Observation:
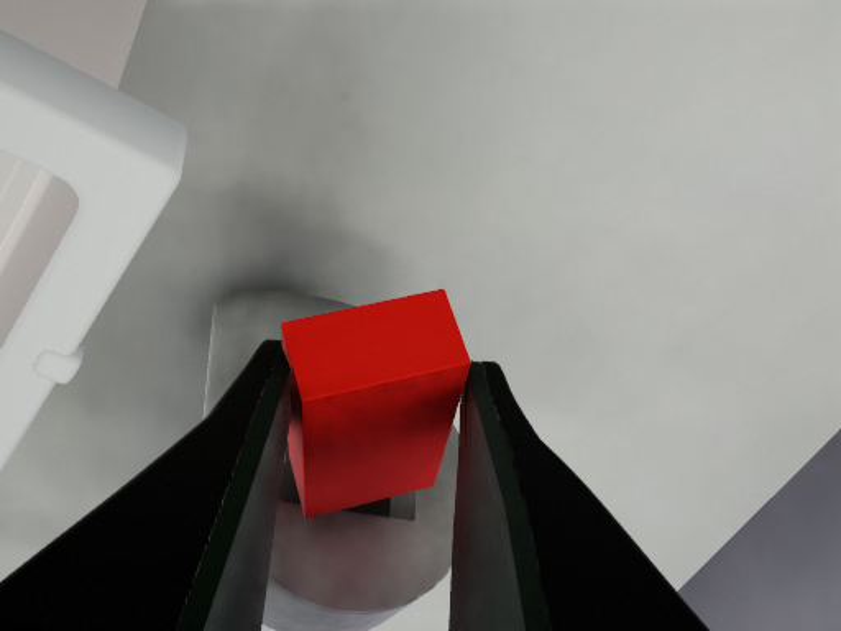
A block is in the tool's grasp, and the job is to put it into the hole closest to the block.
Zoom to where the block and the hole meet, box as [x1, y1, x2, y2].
[230, 181, 680, 631]
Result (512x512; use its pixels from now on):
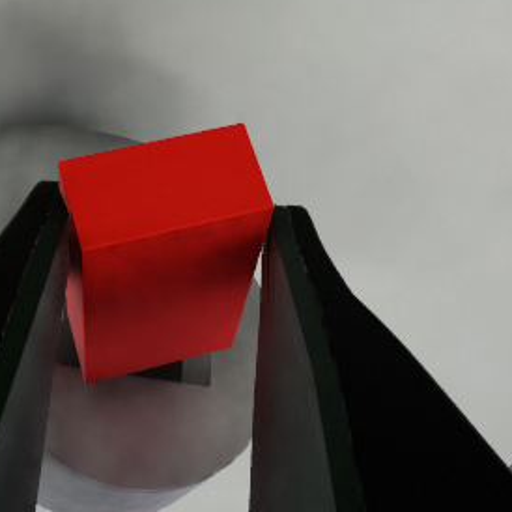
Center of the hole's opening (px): (138, 334)
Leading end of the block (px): (149, 329)
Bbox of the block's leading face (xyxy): [66, 276, 232, 385]
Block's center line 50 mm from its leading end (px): (166, 185)
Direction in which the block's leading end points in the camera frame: [-0.09, 0.50, 0.86]
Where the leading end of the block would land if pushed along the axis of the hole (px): (141, 338)
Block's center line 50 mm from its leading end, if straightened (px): (268, 193)
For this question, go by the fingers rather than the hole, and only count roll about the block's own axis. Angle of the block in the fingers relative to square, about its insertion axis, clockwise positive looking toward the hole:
-20°
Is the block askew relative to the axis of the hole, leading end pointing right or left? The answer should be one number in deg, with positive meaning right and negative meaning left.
+15
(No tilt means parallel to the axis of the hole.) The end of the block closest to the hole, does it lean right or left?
It leans right.
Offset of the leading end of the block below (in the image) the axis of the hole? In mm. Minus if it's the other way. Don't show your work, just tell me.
+0.6
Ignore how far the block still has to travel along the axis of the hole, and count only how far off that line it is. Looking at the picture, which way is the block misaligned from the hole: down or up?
Down
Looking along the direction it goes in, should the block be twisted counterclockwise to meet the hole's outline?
No.
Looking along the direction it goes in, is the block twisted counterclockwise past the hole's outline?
Yes.
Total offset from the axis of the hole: 0.9 mm
